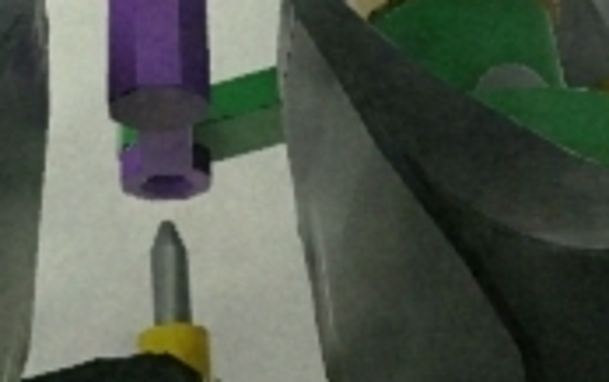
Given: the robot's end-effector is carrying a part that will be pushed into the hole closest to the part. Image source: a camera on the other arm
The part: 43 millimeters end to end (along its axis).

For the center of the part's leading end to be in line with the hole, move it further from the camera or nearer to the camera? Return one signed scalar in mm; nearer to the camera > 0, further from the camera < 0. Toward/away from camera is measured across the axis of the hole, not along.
7.2
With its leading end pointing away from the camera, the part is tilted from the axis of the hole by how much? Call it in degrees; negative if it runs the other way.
0
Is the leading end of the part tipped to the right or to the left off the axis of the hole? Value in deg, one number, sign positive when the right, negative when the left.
-2
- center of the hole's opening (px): (166, 184)
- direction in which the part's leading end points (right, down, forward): [-0.07, -0.86, 0.51]
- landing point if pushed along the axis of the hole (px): (166, 198)
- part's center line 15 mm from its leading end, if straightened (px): (169, 296)
